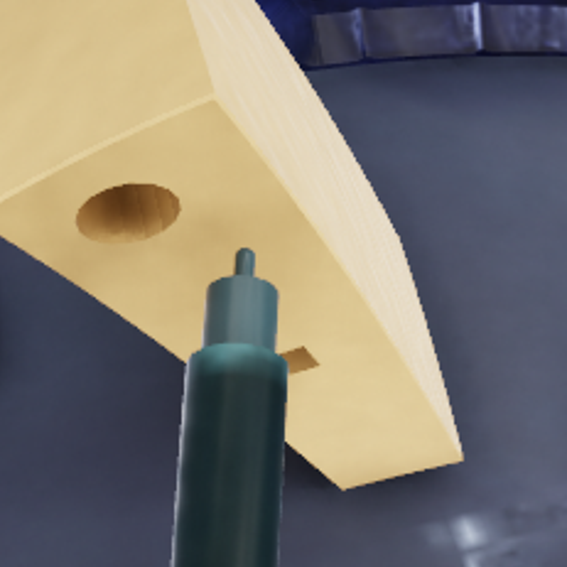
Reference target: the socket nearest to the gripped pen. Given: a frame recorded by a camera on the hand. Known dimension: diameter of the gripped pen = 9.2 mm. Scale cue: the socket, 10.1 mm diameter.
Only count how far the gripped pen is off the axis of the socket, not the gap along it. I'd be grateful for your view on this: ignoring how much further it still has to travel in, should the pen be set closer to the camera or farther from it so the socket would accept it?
closer

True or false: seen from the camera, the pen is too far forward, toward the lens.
False

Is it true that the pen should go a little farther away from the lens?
No

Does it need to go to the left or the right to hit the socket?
left

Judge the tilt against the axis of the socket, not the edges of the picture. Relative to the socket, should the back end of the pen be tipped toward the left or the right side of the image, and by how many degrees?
Toward the right side, 14 degrees

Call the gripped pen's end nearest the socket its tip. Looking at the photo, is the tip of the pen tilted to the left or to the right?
To the right.
